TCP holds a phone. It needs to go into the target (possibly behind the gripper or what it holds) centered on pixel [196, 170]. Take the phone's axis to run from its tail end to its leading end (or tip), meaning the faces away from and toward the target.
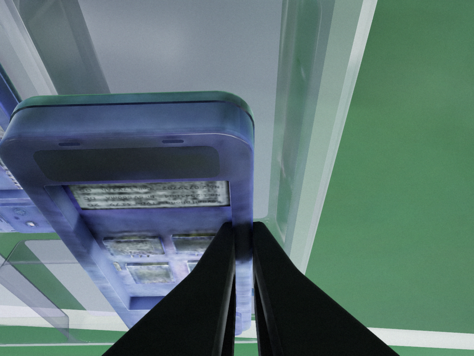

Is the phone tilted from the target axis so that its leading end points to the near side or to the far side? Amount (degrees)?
far side, 0.3 degrees

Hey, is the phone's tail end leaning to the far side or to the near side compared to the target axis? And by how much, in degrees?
near side, 0.3 degrees

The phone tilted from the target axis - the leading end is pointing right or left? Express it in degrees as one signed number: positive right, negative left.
-0.5

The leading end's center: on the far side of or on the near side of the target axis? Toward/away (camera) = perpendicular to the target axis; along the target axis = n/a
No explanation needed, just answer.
near side

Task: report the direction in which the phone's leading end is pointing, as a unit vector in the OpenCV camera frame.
[-0.02, -0.78, 0.62]

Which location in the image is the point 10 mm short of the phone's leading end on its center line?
(177, 263)

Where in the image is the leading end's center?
(180, 237)

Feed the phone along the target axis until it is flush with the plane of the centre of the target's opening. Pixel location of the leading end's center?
(187, 162)

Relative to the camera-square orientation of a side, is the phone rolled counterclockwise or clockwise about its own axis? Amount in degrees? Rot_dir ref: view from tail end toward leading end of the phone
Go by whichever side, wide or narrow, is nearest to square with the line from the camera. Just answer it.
counterclockwise, 10.3 degrees

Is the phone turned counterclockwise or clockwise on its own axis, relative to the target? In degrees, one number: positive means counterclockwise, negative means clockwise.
-0.3
